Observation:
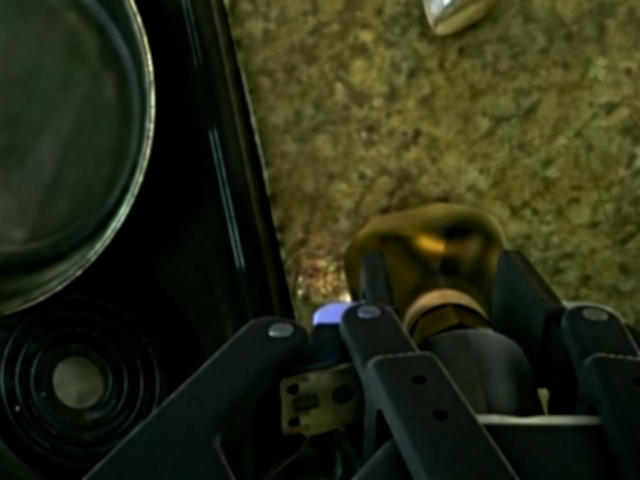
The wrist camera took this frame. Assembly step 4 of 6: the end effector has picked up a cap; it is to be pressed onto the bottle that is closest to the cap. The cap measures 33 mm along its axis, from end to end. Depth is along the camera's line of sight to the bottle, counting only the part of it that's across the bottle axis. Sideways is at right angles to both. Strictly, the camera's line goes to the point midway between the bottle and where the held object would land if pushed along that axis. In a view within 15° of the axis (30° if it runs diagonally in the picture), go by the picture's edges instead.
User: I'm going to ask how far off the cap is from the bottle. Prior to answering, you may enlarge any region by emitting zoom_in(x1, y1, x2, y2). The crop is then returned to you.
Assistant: zoom_in(310, 220, 570, 480)
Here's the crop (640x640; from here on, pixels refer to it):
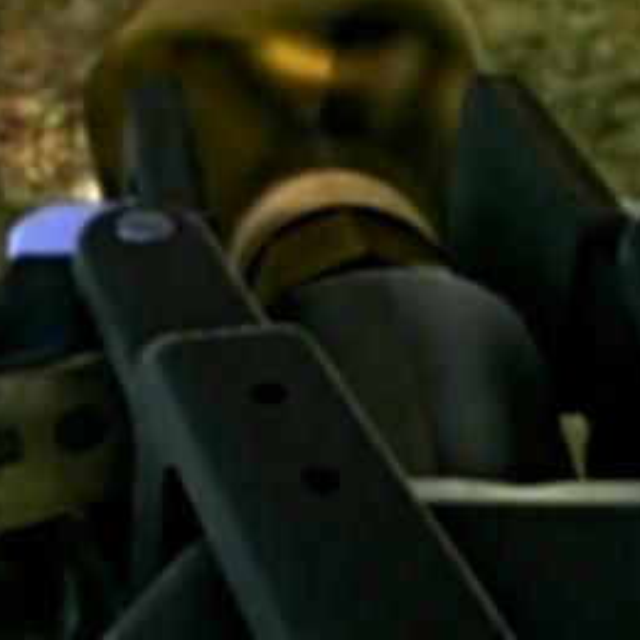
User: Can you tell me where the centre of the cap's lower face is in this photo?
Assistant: (371, 368)
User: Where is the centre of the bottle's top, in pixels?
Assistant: (372, 372)
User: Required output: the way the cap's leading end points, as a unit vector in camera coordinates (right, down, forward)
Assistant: [0.01, -0.63, 0.77]
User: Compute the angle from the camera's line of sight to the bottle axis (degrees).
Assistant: 18
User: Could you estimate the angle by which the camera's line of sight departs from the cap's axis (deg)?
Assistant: 53
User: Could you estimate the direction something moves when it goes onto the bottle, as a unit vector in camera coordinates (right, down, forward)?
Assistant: [0.12, -0.08, 0.99]
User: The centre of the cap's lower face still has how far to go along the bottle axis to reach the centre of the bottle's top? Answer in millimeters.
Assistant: 10.8 mm
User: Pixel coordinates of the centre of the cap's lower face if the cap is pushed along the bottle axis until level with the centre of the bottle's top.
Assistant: (360, 338)
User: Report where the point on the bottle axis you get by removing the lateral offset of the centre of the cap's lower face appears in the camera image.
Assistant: (384, 405)
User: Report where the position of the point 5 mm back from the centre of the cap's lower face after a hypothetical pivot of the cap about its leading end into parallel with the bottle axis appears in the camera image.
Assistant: (377, 384)
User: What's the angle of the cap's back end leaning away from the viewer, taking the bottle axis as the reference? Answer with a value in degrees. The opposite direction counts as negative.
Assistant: 35
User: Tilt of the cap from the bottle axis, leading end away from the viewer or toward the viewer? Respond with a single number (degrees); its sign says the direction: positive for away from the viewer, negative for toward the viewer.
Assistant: -35
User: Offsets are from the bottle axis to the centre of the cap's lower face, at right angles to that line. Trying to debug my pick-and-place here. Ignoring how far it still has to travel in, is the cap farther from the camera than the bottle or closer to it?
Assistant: Closer
